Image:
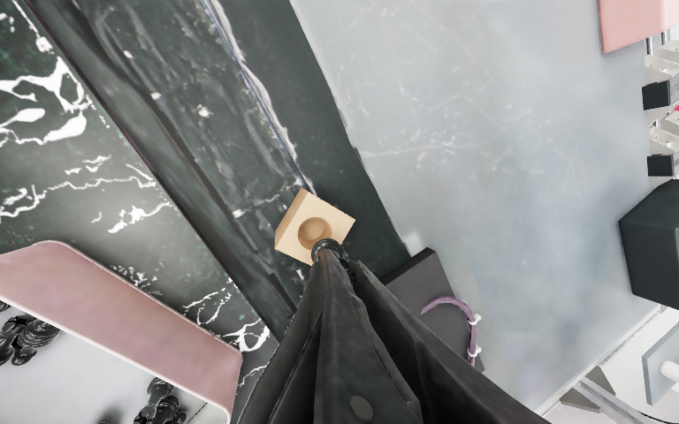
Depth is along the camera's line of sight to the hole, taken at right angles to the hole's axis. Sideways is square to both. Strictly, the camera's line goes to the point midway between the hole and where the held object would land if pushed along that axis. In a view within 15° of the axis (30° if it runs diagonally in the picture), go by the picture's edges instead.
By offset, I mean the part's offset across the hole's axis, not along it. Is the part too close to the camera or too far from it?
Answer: Too far

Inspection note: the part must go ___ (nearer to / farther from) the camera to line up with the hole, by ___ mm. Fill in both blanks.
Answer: Nearer to, 8.4 mm
